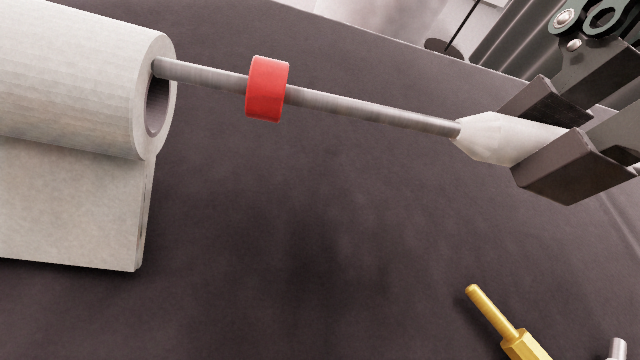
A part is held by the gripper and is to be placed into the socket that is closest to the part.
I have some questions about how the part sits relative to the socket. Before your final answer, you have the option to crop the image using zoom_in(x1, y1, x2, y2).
zoom_in(0, 0, 350, 350)
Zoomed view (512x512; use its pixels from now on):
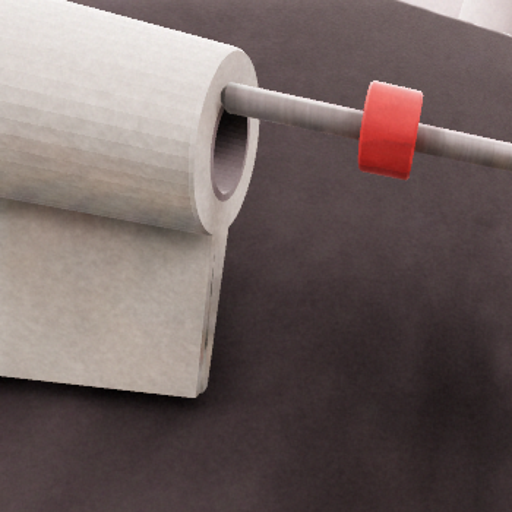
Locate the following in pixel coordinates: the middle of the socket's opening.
(231, 146)
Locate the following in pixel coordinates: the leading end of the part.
(224, 96)
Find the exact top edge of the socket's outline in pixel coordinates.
(238, 97)
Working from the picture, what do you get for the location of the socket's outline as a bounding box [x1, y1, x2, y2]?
[213, 97, 247, 193]
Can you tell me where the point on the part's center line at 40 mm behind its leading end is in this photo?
(481, 151)
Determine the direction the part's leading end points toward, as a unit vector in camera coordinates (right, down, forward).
[-0.97, -0.16, -0.17]
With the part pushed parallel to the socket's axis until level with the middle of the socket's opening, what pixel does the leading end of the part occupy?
(221, 96)
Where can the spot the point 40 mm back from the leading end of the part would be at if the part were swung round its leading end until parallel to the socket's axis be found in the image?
(478, 159)
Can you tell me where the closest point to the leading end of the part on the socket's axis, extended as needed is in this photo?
(233, 146)
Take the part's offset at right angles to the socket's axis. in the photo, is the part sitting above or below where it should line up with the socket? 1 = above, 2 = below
1
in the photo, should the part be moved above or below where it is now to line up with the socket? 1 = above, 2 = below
2
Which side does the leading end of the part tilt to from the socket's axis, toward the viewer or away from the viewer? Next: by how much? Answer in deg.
Away, 2 deg
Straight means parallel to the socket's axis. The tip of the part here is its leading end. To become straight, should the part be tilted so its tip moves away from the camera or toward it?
It should be tilted so its tip moves toward the camera.
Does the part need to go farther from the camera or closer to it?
Farther from the camera, by 7.7 mm.
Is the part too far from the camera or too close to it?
Too close to the camera, by 7.7 mm.
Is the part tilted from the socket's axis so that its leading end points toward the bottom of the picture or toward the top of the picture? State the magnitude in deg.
Down, 2 deg
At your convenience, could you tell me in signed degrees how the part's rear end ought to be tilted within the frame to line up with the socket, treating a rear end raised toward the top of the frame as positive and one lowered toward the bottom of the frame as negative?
-2°
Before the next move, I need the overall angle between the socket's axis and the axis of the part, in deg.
3 deg
